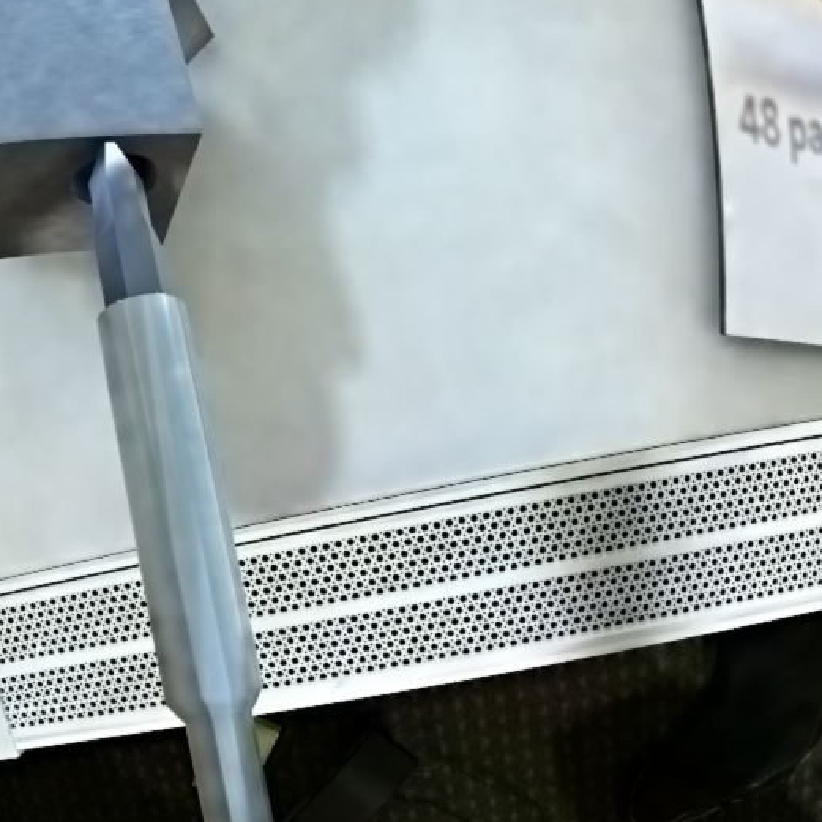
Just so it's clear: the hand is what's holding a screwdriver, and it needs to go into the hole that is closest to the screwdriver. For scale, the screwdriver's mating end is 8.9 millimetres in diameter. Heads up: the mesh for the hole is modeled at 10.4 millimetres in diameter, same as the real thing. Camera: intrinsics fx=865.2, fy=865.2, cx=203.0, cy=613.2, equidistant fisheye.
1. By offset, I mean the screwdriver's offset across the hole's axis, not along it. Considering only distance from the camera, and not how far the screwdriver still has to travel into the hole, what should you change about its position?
Move it farther from the camera

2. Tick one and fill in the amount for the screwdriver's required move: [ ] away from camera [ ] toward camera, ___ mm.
Away from camera, 8.5 mm
